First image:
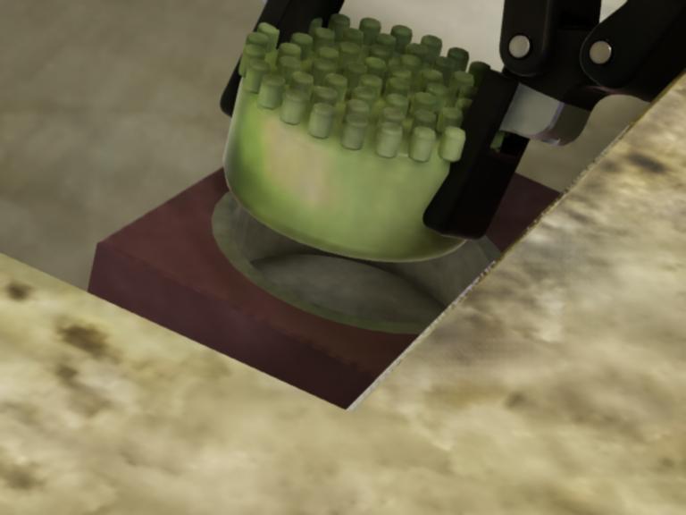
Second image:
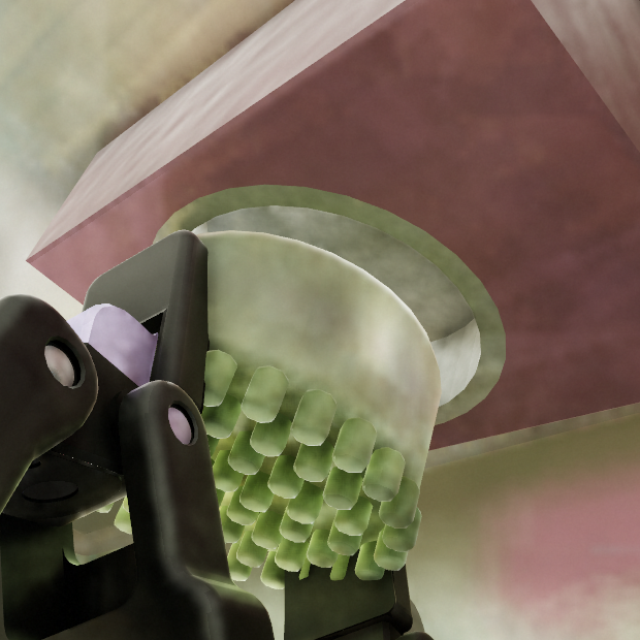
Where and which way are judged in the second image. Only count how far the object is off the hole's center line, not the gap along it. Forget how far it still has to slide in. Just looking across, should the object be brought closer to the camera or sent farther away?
farther away
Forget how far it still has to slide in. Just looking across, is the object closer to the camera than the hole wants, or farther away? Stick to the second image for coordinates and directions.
closer
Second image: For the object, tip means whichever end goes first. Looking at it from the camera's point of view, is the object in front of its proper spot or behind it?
front
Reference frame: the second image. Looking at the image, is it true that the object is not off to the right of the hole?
Yes
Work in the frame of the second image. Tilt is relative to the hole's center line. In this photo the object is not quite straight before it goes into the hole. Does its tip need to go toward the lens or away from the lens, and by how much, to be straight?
Toward the lens, 2°
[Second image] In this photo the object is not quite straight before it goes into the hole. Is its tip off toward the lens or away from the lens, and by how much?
Away from the lens, 2°
